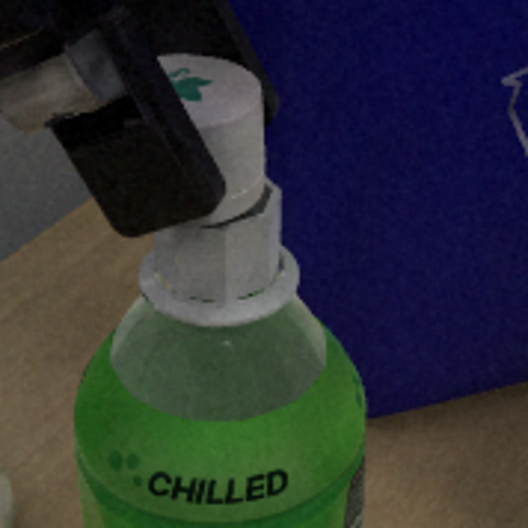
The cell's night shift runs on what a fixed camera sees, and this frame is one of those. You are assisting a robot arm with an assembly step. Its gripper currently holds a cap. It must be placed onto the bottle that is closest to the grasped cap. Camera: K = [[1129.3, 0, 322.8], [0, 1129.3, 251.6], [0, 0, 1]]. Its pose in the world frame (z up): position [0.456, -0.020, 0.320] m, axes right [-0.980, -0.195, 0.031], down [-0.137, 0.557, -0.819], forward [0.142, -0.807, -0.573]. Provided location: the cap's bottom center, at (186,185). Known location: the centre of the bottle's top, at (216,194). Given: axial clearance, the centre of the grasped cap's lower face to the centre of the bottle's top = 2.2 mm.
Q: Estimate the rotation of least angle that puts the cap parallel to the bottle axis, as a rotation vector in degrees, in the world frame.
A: [0, 0, 0]
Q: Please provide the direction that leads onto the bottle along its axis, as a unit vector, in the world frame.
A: [0.00, 0.00, -1.00]
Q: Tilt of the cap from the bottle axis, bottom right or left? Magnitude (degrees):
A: 0.3° right
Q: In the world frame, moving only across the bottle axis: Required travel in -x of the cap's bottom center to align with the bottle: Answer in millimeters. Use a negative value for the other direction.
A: +5.5
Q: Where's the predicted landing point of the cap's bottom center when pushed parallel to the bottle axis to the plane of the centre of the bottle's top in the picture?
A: (186,195)
